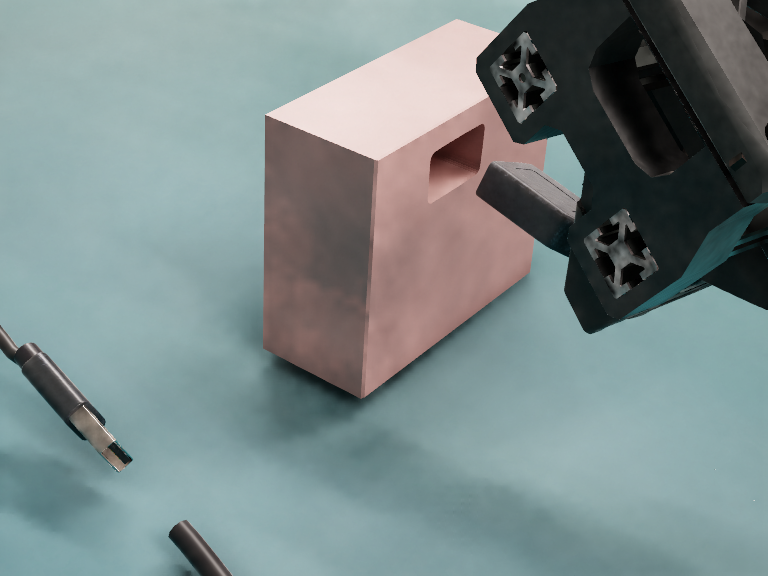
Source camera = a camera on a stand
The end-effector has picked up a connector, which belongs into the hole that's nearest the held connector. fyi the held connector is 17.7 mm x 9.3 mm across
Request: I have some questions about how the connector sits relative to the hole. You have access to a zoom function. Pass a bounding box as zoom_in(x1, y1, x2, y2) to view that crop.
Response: zoom_in(330, 80, 580, 330)
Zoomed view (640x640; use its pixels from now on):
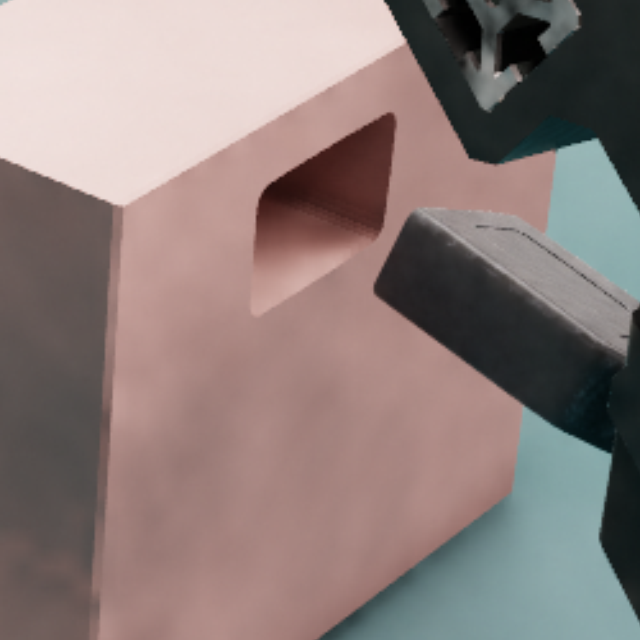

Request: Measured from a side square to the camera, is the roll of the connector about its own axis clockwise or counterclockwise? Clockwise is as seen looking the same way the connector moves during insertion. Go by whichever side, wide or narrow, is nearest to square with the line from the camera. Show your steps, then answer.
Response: Across its leading end, its midline runs from [419, 296] to [465, 206]
Square to the camera, that would run from [411, 294] to [473, 209]
So it's rolled about 17° counterclockwise
Answer: counterclockwise

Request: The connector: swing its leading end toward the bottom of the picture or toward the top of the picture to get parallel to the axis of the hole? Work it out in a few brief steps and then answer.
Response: Leading end at [442, 251]
20 mm back along its center line: [605, 369]
If it were straight, that would be at [635, 328]
The difference has a component of 48.6 px toward the bottom of the picture
At about 11.62 px/mm, that's 48.6 / 11.62 = 4.2 mm
Its tail end leans asin(4.2 / 20) = 12° that way, so its leading end points toward the top of the picture
Answer: down

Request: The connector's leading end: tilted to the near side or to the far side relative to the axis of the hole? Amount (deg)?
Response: far side, 4 degrees

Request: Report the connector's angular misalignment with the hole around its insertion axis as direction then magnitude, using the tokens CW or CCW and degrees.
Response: CW 22

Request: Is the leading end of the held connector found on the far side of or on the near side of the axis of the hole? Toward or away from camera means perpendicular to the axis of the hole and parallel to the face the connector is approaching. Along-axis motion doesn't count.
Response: near side

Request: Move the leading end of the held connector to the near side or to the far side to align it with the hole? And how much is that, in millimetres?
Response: far side, 3.0 mm
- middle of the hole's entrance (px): [323, 213]
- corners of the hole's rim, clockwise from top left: [258, 188], [398, 105], [384, 236], [247, 324]
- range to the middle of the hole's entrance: 33.9 cm
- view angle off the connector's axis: 60 degrees
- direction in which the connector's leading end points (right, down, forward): [-0.66, -0.55, 0.51]
